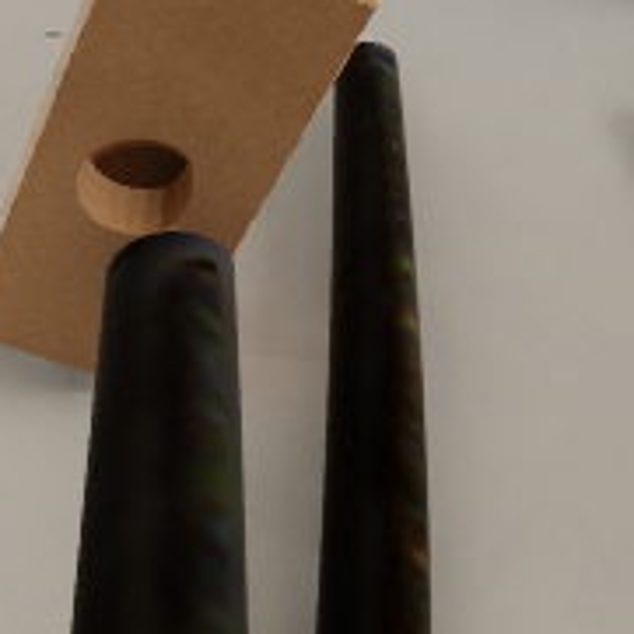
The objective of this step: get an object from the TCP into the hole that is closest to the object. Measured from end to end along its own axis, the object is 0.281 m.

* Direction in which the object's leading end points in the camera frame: [0.05, -0.71, 0.70]
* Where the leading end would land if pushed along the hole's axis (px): x=179, y=172
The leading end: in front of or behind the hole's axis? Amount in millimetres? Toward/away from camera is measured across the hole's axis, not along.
3.4 mm in front
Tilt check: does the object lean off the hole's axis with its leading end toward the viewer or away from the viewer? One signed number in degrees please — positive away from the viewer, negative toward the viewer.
+1
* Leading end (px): x=171, y=280
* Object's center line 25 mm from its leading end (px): x=168, y=404
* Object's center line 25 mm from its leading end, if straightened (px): x=162, y=407
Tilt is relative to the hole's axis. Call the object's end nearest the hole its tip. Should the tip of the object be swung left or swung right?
It should be swung right.
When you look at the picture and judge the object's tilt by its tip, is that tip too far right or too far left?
The tip is too far left.
